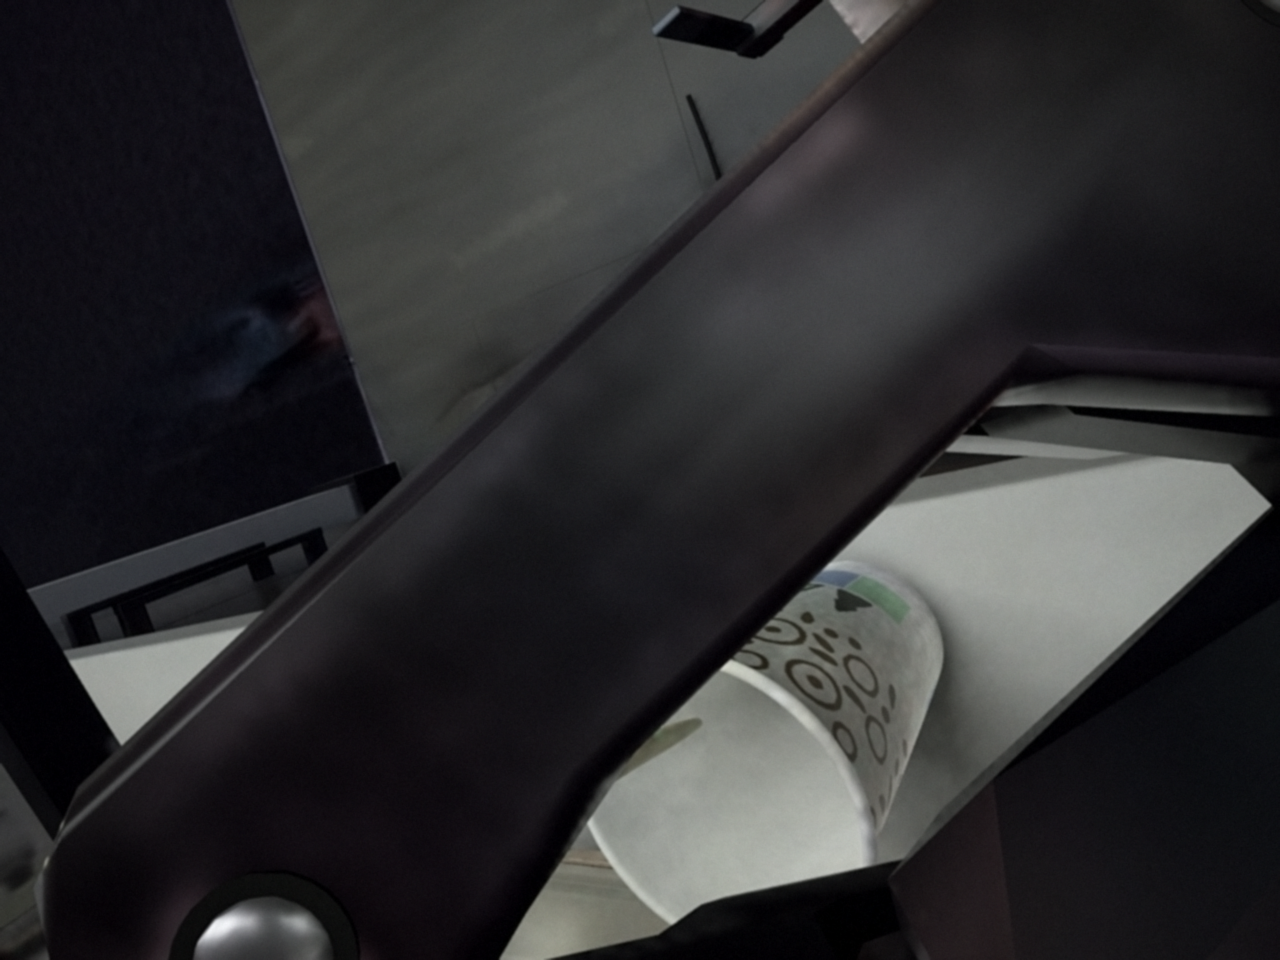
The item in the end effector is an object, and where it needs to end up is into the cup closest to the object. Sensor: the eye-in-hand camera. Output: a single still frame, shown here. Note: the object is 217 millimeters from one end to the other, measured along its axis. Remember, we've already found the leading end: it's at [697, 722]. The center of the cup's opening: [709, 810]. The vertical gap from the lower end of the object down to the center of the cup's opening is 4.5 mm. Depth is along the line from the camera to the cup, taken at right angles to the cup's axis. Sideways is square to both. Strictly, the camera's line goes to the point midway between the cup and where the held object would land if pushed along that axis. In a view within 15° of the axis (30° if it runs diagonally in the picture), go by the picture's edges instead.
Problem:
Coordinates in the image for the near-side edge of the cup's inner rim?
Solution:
[799, 720]
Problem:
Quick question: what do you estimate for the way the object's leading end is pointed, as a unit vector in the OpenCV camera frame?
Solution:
[0.30, 0.06, 0.95]
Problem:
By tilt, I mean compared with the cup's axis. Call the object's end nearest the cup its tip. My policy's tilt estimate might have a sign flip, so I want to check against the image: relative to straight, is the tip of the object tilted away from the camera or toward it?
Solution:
The tip is tilted away from the camera.
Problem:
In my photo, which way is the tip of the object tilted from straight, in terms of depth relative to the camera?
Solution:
Away from the camera
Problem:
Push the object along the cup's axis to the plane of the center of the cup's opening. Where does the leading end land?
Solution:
[706, 714]
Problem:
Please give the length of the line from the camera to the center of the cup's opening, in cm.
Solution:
26.9 cm
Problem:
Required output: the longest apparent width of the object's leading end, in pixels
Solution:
12 px
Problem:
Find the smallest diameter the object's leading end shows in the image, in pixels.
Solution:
11 px
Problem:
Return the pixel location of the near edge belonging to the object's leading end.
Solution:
[701, 718]
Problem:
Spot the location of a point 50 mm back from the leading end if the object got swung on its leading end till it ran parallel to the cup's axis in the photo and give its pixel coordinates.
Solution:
[582, 832]
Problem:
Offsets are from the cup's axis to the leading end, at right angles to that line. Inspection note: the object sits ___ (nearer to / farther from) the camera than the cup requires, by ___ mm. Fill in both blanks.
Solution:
Nearer to, 22.3 mm
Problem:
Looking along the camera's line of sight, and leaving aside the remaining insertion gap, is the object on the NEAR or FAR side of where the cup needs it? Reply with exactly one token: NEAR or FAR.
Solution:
NEAR
